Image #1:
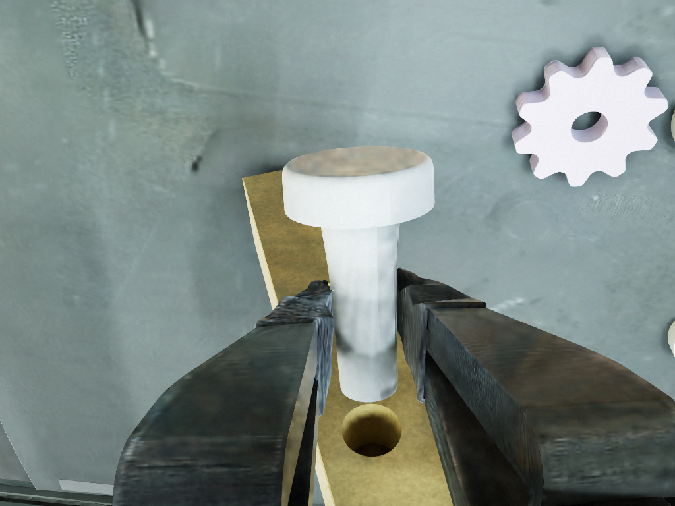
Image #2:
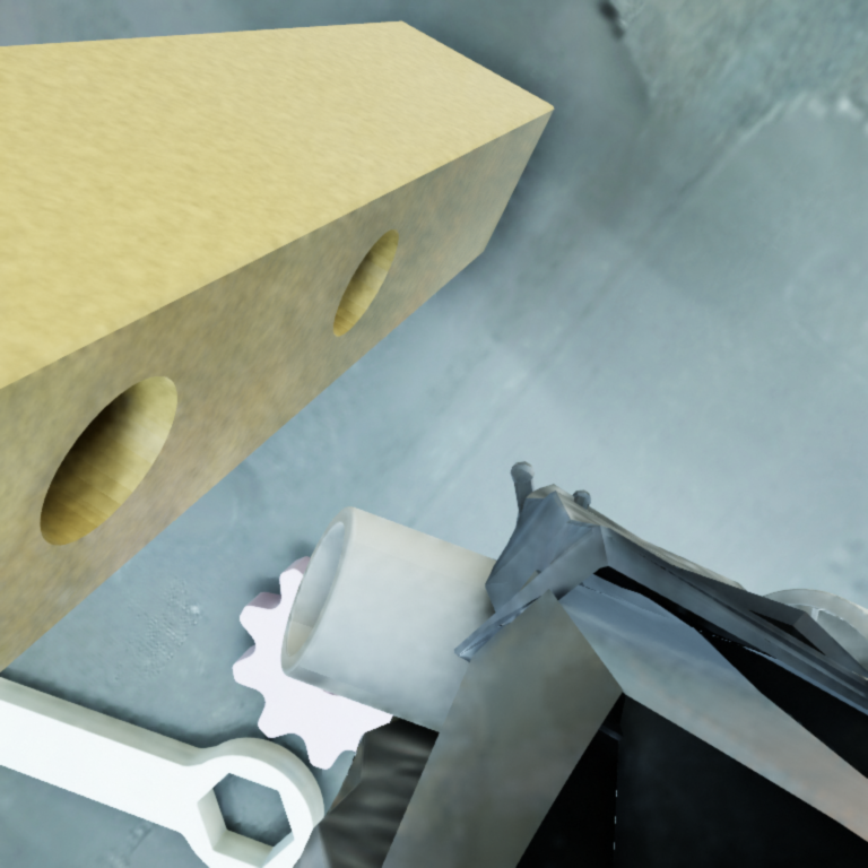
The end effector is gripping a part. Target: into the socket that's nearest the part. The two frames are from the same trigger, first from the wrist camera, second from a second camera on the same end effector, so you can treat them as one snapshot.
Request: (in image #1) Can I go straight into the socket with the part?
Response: Not yet. Swing the part's rear end 21° towards the camera, pivoting on its leading end. Then slide it straight in.
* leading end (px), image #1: (369,386)
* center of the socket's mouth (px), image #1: (371,429)
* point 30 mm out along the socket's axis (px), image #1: (369,357)
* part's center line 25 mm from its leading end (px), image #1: (363,292)
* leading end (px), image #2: (314,587)
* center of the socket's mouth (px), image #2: (114,460)
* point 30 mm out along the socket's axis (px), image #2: (430,660)
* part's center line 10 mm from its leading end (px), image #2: (427,628)
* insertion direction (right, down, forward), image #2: [-0.85, -0.52, 0.08]
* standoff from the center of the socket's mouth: 19.3 mm
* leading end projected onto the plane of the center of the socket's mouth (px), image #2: (112,459)
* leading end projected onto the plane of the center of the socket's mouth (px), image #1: (370,430)
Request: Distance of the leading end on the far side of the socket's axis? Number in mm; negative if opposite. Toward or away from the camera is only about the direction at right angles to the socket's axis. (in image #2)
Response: -0.5
